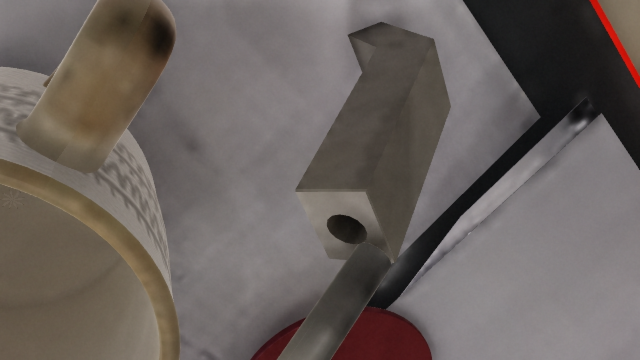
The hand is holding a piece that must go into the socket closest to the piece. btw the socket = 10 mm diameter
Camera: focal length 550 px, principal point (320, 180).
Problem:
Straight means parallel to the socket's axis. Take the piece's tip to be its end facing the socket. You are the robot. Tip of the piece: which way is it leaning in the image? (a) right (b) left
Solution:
a
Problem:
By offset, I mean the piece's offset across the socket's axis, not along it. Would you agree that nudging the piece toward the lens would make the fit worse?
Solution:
No
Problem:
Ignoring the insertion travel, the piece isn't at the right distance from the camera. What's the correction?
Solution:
Bring it closer to the camera.
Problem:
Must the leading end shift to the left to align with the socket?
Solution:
yes
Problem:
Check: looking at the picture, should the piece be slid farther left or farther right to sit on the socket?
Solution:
Farther left
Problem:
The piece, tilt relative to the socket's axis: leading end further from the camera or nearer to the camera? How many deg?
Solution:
nearer, 12.8°
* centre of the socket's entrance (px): (346, 229)
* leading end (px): (375, 253)
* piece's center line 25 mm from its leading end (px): (313, 345)
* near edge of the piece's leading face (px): (378, 246)
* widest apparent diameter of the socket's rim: 43 px
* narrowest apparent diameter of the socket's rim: 26 px
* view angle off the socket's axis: 53.1°
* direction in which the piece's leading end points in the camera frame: [0.56, -0.71, 0.43]
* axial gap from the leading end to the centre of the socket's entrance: 2.5 mm
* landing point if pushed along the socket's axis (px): (379, 245)
